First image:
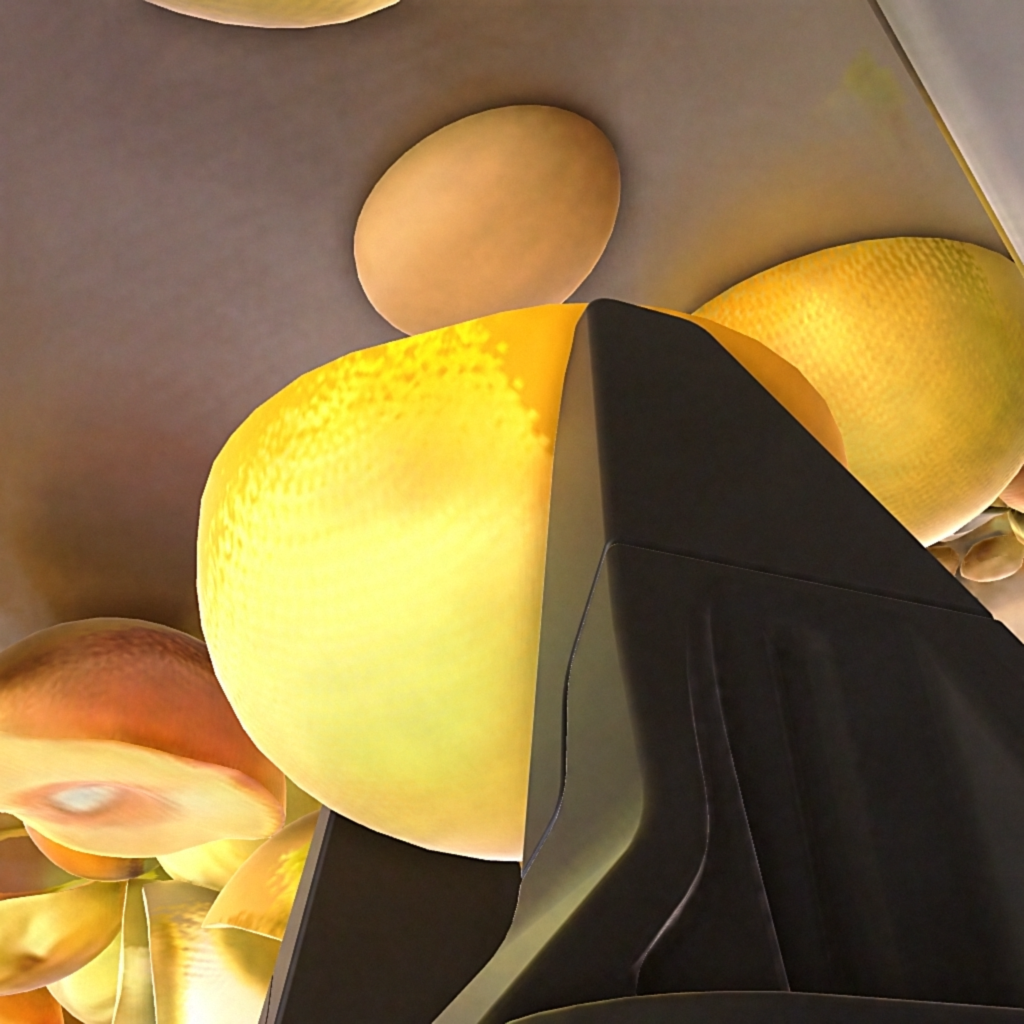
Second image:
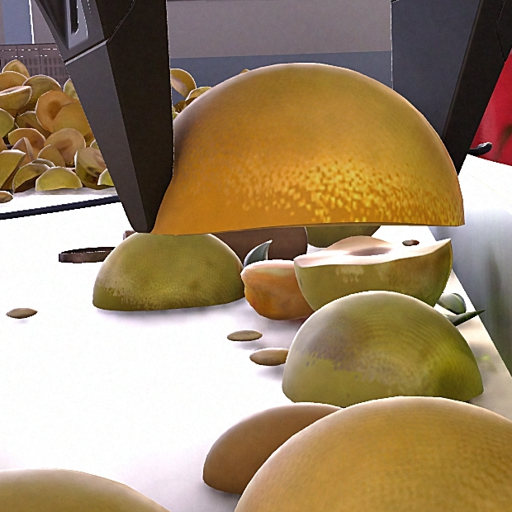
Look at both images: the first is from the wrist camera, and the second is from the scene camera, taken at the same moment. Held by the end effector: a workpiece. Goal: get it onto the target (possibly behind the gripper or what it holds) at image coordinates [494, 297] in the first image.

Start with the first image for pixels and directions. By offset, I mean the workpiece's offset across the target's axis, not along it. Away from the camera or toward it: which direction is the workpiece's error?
Toward the camera.
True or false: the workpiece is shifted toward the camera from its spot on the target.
True
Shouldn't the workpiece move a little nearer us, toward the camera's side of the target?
No
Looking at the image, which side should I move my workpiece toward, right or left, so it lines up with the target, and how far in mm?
Left, 0.7 mm
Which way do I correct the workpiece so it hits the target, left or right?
left
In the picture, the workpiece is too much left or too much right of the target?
Too much right
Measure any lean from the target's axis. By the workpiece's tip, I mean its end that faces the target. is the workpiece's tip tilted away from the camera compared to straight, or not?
yes
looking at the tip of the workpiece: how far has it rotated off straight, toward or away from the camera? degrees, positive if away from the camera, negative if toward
+4°
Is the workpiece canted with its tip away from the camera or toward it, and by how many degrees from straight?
Tip away from the camera, 4°
